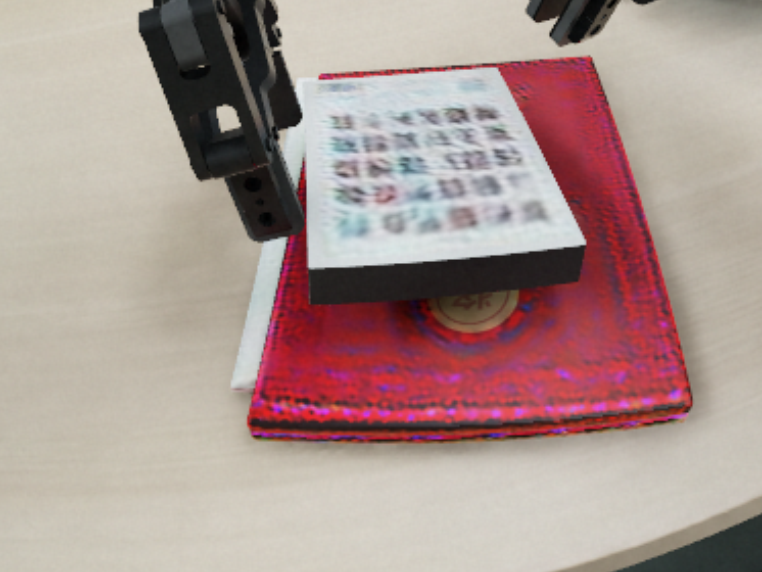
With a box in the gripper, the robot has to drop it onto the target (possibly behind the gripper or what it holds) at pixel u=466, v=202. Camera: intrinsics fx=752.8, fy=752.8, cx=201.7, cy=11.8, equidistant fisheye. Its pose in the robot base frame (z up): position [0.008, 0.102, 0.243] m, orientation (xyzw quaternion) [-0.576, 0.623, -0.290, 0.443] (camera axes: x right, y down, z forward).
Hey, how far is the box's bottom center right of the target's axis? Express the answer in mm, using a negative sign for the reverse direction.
-18
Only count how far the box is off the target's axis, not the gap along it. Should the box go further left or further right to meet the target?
right
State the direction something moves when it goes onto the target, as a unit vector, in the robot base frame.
[0.00, 0.00, -1.00]
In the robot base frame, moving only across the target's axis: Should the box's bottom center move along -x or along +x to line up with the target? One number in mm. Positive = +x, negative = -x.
-1
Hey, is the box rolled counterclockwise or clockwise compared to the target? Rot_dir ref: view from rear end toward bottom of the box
Counterclockwise
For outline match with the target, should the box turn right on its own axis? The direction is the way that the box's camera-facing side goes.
No
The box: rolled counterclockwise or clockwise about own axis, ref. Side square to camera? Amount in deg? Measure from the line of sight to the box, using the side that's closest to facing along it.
10° counterclockwise
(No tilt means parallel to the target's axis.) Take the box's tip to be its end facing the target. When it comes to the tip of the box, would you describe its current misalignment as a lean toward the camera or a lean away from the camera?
Toward
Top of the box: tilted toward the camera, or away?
Away
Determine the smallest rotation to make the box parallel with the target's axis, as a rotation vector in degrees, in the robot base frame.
[-6, -8, 0]
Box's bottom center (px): (423, 182)
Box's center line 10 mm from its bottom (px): (424, 162)
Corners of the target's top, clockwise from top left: (317, 72), (591, 50), (696, 407), (243, 425)
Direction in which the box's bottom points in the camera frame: [0.11, 0.94, 0.33]
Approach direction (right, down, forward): [0.22, 0.87, 0.44]
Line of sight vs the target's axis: 47°
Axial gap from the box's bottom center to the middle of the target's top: 15 mm
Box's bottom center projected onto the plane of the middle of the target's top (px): (425, 208)
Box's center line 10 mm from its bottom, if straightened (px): (422, 164)
